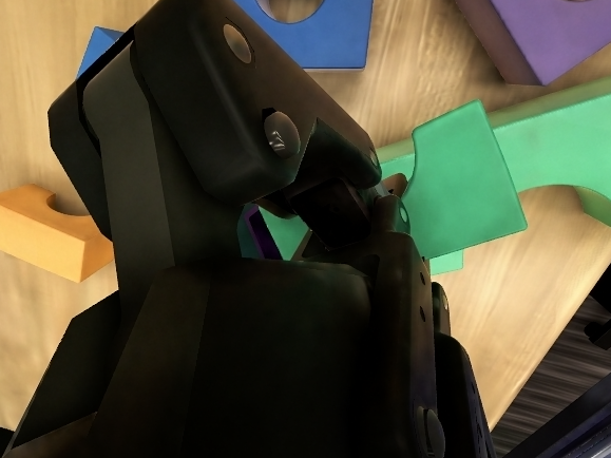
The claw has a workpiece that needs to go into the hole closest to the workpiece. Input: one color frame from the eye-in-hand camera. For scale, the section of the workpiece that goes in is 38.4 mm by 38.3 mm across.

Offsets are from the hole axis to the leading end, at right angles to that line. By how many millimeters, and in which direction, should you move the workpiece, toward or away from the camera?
13.9 mm away from the camera
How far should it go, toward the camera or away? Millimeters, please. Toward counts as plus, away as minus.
-13.9 mm
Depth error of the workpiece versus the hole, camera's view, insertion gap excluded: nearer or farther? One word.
nearer
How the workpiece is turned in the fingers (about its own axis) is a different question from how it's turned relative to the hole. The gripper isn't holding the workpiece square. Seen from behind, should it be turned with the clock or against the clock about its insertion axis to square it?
It should be turned against the clock.
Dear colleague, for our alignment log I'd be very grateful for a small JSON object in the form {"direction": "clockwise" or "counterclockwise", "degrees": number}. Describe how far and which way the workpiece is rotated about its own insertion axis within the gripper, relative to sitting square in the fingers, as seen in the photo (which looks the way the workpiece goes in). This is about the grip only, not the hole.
{"direction": "clockwise", "degrees": 10}
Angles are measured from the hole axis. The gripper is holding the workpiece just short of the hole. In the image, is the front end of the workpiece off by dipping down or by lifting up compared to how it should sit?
down
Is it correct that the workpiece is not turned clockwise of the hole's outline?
No
